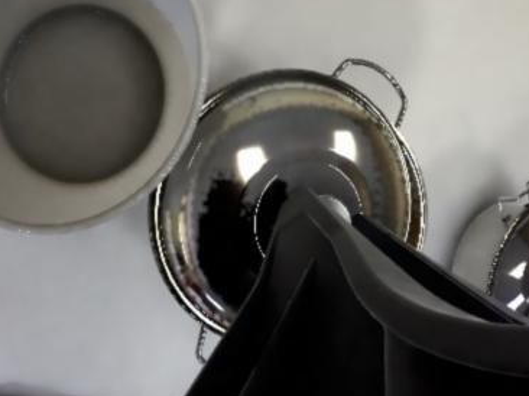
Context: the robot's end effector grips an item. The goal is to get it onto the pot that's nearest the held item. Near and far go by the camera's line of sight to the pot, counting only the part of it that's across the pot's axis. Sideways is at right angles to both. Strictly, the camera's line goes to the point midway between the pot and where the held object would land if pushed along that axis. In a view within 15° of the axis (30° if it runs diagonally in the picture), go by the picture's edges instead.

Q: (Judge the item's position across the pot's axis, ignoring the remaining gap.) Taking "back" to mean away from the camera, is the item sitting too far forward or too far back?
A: too far forward
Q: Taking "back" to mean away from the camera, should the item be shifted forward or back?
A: back
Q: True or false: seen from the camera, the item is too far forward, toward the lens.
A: True
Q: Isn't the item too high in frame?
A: Yes
